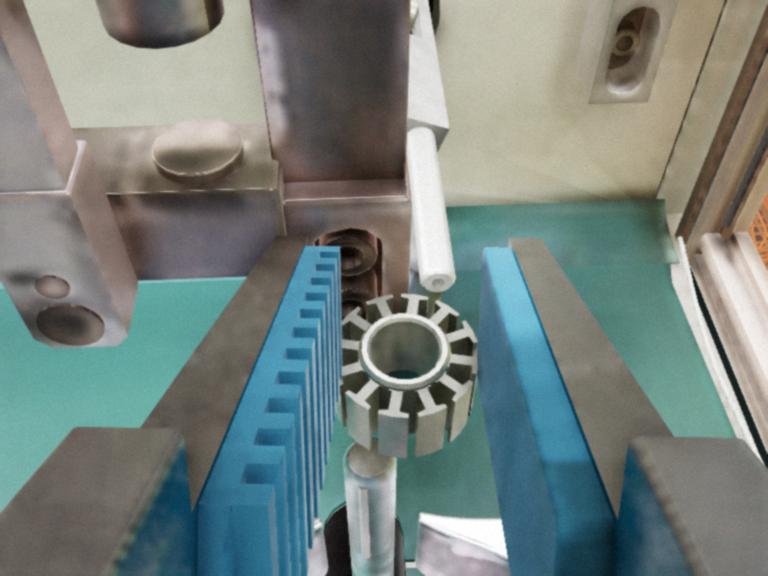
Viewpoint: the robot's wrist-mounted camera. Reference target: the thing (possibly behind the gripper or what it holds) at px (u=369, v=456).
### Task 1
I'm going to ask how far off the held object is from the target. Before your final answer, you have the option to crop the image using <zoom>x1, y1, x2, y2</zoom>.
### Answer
<zoom>330, 320, 530, 520</zoom>
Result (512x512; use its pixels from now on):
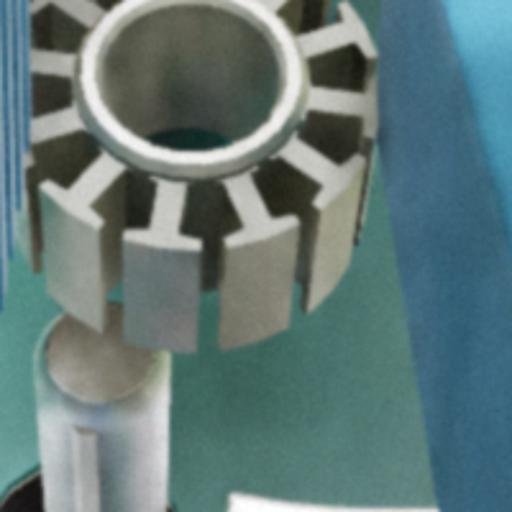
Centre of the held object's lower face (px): (187, 201)
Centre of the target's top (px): (101, 350)
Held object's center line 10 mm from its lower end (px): (190, 88)
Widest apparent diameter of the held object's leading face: 352 px
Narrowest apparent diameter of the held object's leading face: 302 px
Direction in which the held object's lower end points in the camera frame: [0.00, 0.63, 0.78]
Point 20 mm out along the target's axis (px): (95, 137)
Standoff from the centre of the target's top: 11.4 mm
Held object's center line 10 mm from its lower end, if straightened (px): (191, 83)
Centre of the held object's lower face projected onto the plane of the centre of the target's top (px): (183, 316)

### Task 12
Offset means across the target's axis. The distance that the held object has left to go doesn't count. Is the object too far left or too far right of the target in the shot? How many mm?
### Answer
Right, 4.4 mm

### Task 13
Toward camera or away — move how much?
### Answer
2.1 mm toward the camera.

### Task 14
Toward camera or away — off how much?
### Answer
2.1 mm away from the camera.
